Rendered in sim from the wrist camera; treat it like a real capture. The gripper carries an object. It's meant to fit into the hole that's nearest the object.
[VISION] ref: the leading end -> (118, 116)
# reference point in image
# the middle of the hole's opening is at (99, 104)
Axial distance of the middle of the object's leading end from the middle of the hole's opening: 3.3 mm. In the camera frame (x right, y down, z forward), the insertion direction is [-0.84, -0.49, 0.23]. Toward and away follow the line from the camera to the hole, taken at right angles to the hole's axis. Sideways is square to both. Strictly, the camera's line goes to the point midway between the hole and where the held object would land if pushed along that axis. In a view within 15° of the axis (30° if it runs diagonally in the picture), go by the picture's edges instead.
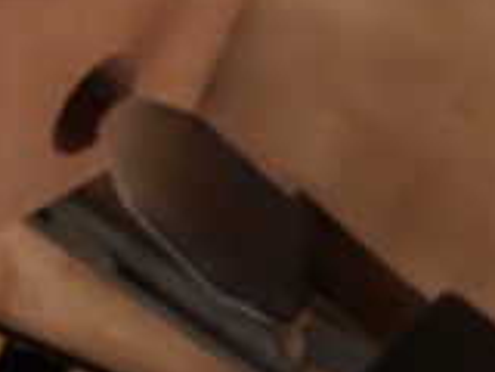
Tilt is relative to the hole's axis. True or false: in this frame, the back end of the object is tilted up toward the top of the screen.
False
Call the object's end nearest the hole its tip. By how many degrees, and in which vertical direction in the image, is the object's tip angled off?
8° up
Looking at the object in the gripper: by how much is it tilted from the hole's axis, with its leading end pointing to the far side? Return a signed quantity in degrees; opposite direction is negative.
1
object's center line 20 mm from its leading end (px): (205, 196)
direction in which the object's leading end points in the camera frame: [-0.76, -0.59, 0.27]
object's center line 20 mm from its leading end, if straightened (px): (217, 182)
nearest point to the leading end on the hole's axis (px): (114, 114)
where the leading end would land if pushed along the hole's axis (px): (103, 105)
